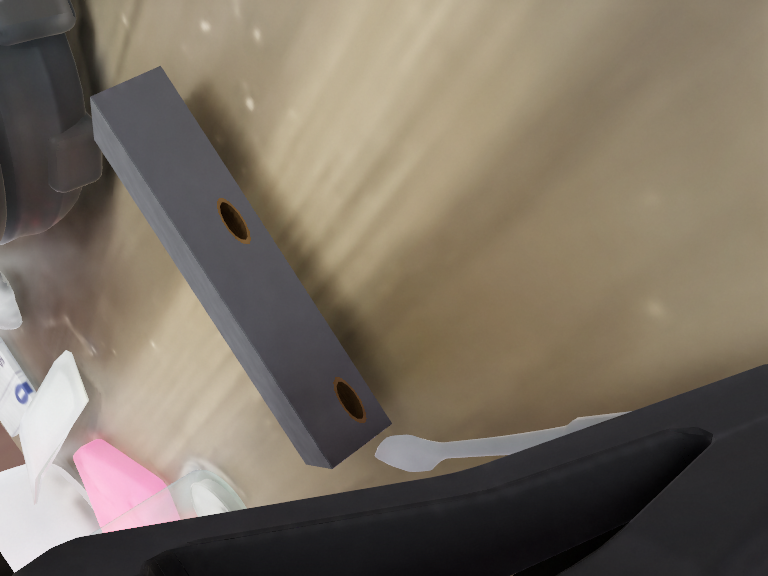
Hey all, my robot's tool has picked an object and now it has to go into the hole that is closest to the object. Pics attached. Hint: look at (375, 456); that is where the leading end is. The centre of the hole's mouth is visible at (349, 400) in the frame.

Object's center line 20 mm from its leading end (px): (440, 450)
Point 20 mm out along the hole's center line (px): (380, 396)
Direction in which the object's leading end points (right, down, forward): [-0.53, 0.24, 0.81]
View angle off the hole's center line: 17 degrees
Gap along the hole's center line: 22.9 mm
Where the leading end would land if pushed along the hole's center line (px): (340, 452)
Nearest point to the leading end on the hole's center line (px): (385, 395)
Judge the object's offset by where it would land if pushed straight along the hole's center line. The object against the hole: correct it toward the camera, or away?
away
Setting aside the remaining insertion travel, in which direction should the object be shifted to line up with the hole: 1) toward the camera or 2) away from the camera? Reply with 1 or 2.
2
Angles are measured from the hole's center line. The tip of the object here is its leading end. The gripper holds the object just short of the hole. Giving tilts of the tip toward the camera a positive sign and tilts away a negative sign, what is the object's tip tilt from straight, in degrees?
+13°
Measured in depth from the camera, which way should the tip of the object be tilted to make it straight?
Away from the camera
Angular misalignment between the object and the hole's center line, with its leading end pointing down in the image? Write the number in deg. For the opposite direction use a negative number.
4
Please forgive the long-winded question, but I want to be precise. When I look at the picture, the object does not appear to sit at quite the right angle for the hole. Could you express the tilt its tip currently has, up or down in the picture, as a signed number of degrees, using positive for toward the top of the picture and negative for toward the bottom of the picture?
-4°
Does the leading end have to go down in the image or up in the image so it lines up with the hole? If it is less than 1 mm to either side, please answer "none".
Up
